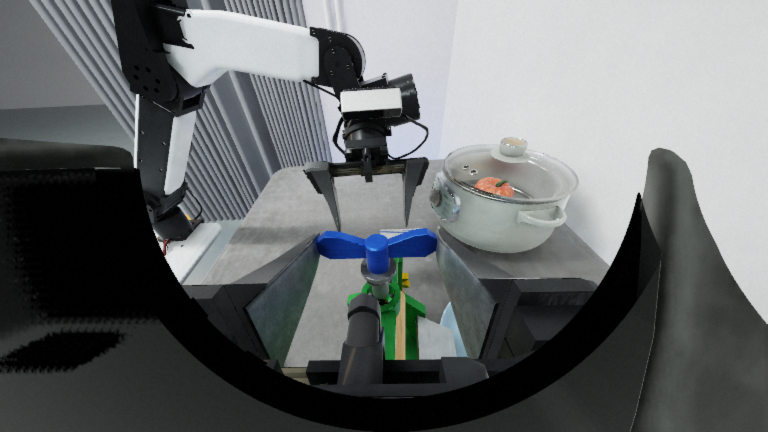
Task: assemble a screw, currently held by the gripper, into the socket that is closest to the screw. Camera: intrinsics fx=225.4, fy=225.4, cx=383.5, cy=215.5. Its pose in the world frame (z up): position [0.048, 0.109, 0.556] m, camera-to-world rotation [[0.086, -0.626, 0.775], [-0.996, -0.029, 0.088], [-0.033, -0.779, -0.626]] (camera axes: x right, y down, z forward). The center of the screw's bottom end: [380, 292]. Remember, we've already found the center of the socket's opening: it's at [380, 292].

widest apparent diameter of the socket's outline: 27 px
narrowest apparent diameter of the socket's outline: 23 px
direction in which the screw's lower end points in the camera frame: [0.04, 0.80, 0.60]
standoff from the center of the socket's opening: 2.7 mm
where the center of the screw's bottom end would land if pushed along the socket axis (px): [380, 294]
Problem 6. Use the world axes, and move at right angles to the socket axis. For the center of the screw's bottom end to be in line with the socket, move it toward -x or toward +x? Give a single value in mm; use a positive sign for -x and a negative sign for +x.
-2.0
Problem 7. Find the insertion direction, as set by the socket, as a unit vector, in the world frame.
[0.00, 0.00, -1.00]
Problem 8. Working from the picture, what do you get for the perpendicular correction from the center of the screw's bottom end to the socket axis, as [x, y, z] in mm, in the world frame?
[2.0, 0.3, 0.0]
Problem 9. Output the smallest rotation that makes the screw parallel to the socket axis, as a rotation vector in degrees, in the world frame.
[1, -2, 0]
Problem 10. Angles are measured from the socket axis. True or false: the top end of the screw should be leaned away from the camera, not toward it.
False
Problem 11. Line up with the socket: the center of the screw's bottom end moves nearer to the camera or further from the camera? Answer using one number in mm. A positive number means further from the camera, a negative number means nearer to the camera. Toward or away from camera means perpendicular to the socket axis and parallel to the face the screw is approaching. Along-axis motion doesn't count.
2.0
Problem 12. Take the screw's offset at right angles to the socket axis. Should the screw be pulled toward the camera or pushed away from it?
pushed
